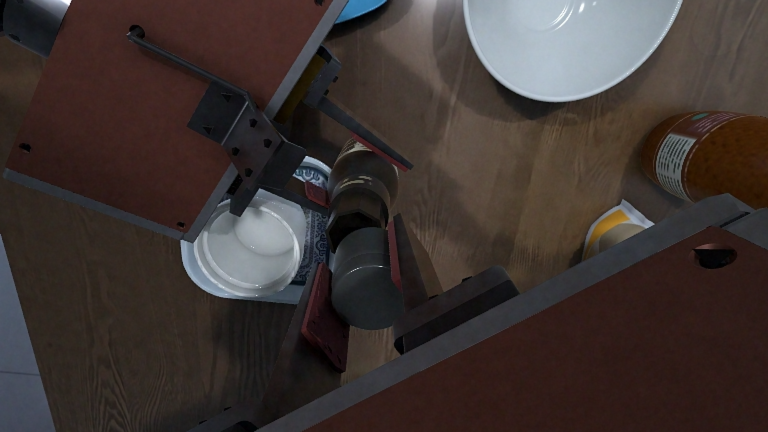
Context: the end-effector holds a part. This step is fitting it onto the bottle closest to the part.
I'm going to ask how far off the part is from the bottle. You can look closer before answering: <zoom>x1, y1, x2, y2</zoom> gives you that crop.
<zoom>300, 130, 470, 300</zoom>
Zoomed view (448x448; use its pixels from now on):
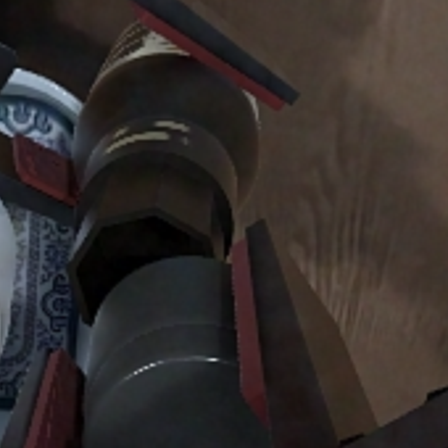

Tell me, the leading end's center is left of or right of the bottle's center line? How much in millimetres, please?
right, 8.1 mm

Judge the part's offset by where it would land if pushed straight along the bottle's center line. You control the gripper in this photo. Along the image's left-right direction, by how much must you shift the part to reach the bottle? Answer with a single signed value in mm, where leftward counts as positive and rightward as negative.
+8.1 mm
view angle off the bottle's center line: 25 degrees
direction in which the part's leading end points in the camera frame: [-0.05, -0.42, 0.91]
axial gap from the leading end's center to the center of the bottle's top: 5.8 mm

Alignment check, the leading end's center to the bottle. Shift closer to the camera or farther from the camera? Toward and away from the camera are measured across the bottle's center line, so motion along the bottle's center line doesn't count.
closer

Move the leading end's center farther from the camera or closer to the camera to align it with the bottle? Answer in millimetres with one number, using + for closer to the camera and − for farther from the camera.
+7.4
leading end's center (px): (189, 343)

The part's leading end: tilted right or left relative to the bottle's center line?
left

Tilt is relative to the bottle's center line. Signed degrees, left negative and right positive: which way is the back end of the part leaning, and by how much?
+3°
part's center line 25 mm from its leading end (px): (193, 439)
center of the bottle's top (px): (145, 281)

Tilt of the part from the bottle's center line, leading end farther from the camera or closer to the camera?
closer

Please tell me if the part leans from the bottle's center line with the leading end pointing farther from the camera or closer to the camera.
closer
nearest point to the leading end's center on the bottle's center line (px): (142, 296)
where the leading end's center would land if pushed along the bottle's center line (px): (190, 326)
